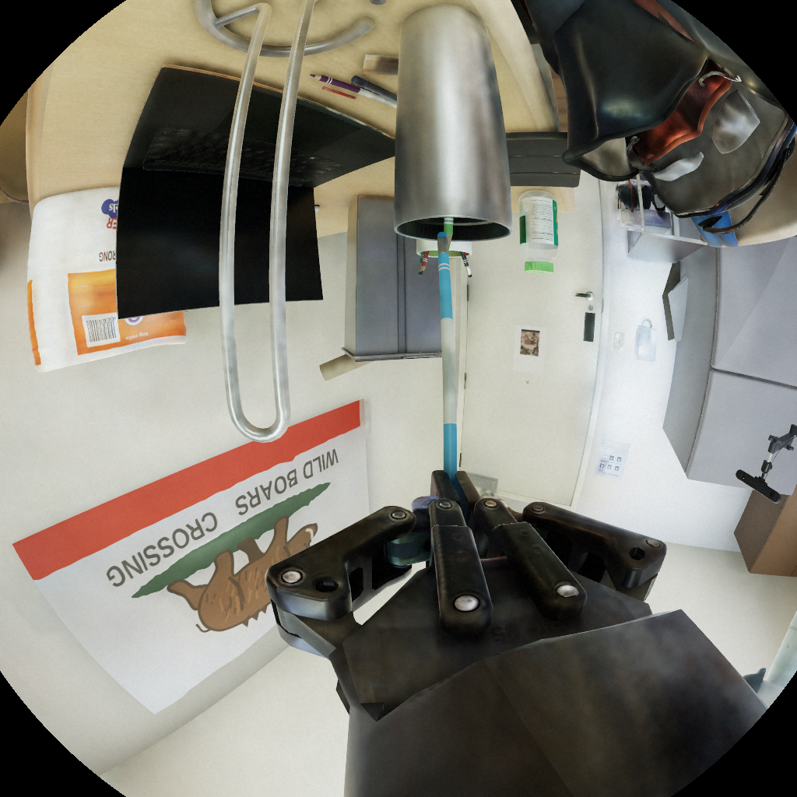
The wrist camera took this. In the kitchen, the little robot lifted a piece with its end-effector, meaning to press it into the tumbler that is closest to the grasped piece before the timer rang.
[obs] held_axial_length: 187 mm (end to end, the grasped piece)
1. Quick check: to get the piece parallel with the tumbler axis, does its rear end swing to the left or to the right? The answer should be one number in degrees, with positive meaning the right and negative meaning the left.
-3
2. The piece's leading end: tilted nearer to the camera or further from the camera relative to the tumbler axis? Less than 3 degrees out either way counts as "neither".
Further
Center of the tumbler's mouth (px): (453, 231)
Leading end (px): (441, 234)
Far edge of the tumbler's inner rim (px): (452, 241)
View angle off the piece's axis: 46 degrees
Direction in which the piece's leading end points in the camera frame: [0.02, -0.96, 0.27]
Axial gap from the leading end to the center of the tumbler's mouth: 2.2 mm
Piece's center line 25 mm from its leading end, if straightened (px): (441, 269)
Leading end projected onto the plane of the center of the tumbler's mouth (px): (441, 230)
